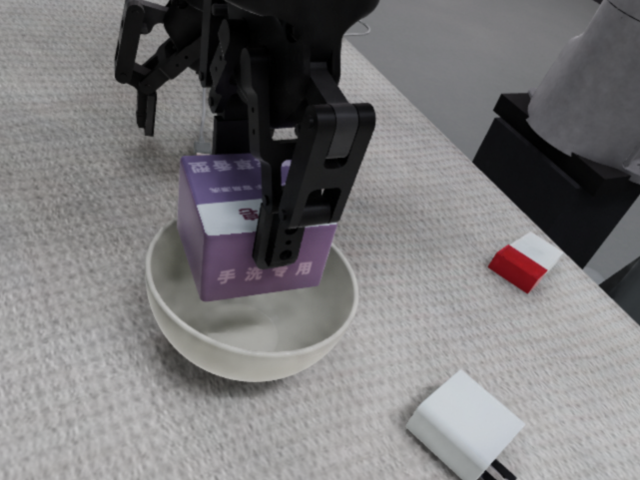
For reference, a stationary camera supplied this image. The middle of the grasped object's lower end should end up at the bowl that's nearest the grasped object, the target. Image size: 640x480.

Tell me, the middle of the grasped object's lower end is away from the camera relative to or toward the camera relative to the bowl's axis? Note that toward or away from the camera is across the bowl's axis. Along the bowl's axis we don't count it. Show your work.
Leading end at [247, 257], bowl at [256, 270]
Gap along the axis ≈ 1.6 mm
Pushed straight in, it lands at [246, 259]
Its miss has a component of 8.7 px away from the camera
Scale that way ≈ 1.17 px/mm
Offset = 8.7 / 1.17 = 7.4 mm
Answer: away

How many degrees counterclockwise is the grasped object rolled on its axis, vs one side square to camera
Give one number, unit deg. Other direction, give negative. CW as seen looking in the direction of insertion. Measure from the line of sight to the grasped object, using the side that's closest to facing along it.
+29

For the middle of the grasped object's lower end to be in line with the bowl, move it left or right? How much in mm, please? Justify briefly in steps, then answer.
Leading end at [247, 257], bowl at [256, 270]
Gap along the axis ≈ 1.6 mm
Pushed straight in, it lands at [246, 259]
Its miss has a component of 12.1 px left
Scale that way ≈ 1.78 px/mm
Offset = 12.1 / 1.78 = 6.8 mm
Answer: 6.8 mm right

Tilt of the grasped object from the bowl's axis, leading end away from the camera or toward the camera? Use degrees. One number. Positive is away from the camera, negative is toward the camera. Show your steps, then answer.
Leading end at [247, 257]
30 mm back along its center line: [257, 217]
If it were straight, that would be at [257, 216]
The difference has a component of 1.2 px toward the camera
At about 1.13 px/mm, that's 1.2 / 1.13 = 1.1 mm
Its top leans asin(1.1 / 30) = 2° that way, so its leading end points away from the camera
Answer: +2

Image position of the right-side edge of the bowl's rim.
[354, 296]

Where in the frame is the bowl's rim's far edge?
[271, 211]

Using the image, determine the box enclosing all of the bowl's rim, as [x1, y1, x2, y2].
[150, 205, 354, 350]

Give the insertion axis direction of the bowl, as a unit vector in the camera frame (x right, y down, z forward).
[-0.25, 0.70, 0.67]

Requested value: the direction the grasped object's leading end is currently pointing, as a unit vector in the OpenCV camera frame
[-0.25, 0.67, 0.70]

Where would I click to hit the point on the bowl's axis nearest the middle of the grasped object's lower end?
[256, 268]

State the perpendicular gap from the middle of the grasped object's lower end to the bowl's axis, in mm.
10.1
